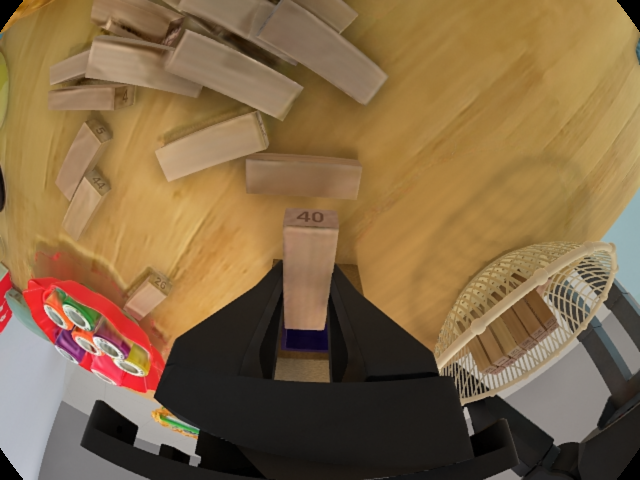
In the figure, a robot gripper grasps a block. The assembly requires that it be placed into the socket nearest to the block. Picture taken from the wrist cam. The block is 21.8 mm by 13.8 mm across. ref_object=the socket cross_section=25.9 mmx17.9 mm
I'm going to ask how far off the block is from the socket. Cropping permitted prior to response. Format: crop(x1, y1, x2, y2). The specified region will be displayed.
crop(170, 180, 360, 370)
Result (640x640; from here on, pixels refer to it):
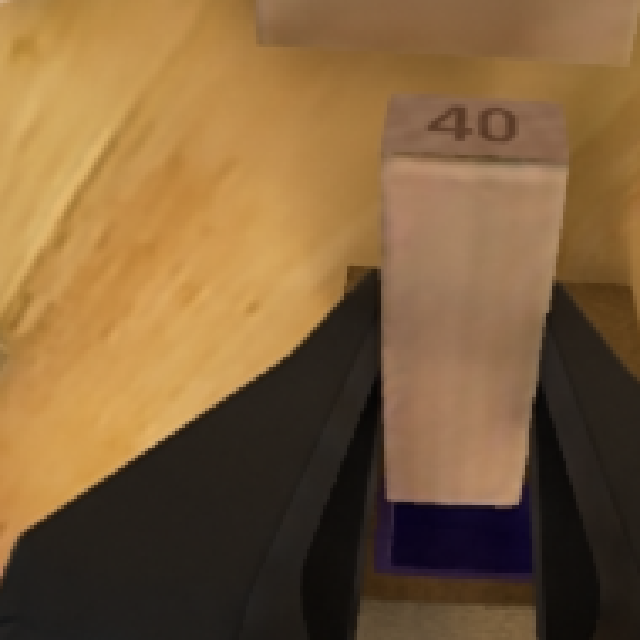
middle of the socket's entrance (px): [468, 526]
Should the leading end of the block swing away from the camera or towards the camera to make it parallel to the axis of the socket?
towards
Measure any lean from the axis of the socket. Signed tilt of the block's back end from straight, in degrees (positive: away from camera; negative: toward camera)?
-1.6°
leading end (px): [453, 472]
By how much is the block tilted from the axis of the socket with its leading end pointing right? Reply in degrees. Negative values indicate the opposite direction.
1.8
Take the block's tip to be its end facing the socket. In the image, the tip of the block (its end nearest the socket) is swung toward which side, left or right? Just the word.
right
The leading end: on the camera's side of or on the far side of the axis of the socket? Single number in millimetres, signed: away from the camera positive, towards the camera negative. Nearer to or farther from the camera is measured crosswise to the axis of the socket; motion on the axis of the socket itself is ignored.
6.0
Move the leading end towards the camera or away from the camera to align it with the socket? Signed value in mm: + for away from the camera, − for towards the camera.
-6.0
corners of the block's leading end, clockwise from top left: [392, 437], [517, 443], [519, 507], [386, 501]
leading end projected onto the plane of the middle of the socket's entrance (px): [451, 495]
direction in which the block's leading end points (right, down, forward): [-0.08, 0.81, 0.58]
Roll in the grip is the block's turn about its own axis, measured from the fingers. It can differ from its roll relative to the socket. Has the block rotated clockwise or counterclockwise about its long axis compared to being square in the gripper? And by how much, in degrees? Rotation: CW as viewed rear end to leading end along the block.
0.7° counterclockwise
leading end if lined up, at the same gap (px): [471, 503]
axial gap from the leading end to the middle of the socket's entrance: 6.6 mm
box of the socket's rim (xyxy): [387, 480, 548, 573]
